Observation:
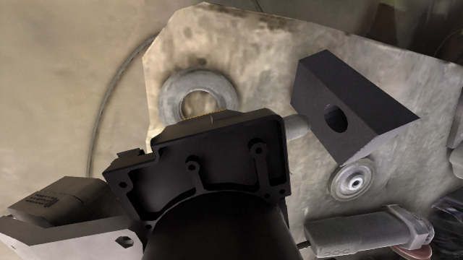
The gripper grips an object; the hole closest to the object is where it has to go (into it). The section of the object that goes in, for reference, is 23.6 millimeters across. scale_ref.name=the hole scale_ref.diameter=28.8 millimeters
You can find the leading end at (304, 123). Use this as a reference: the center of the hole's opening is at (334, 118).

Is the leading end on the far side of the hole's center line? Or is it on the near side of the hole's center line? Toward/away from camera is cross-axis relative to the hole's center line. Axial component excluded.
Far side
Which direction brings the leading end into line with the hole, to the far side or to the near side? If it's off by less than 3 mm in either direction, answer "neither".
Near side
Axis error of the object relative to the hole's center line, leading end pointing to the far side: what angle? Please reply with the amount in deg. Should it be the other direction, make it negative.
8
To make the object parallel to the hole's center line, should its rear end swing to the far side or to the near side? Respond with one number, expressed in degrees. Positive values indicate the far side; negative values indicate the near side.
8
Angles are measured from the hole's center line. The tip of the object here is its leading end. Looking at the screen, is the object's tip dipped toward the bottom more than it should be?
Yes
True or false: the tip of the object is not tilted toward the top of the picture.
True
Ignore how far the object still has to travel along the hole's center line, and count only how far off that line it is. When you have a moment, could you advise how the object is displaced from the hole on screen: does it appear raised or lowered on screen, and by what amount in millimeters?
Raised, 7 mm
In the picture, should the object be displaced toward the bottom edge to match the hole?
Yes
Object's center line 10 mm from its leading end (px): (295, 125)
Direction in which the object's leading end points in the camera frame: [0.95, -0.29, 0.15]
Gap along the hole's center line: 24 mm
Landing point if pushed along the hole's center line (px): (326, 114)
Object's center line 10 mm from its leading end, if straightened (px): (295, 126)
